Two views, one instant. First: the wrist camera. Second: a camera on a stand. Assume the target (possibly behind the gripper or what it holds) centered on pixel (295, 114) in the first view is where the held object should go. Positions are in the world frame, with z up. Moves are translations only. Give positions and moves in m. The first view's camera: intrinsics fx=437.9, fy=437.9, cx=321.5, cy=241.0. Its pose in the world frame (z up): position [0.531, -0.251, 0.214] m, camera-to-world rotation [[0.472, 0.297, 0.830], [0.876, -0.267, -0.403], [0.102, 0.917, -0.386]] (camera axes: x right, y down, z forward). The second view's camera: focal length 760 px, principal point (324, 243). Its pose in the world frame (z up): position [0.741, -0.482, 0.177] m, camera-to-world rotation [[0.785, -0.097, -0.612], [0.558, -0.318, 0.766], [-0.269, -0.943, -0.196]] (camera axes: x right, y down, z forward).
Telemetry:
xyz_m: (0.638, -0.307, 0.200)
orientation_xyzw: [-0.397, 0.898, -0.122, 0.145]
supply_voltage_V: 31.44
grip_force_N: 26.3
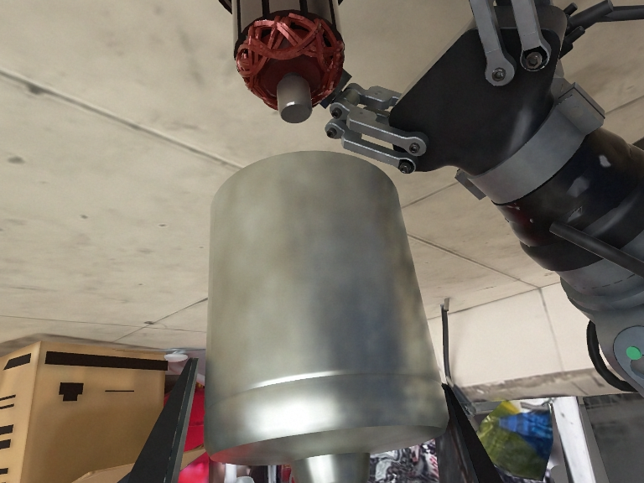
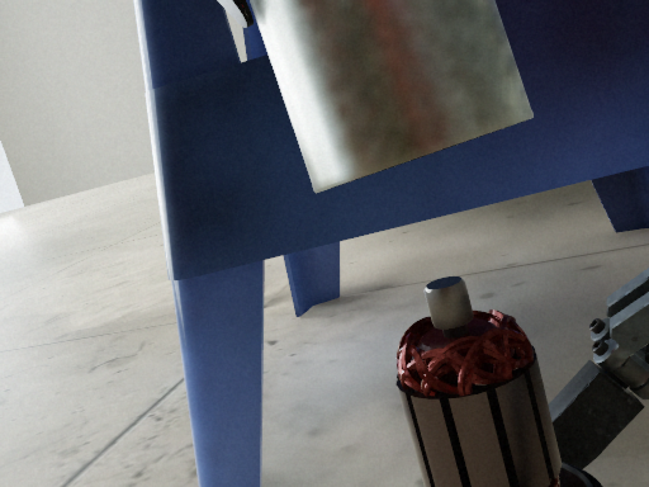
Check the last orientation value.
[-0.397, 0.898, -0.122, 0.145]

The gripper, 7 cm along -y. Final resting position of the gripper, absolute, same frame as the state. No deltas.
(0.638, -0.377, 0.200)
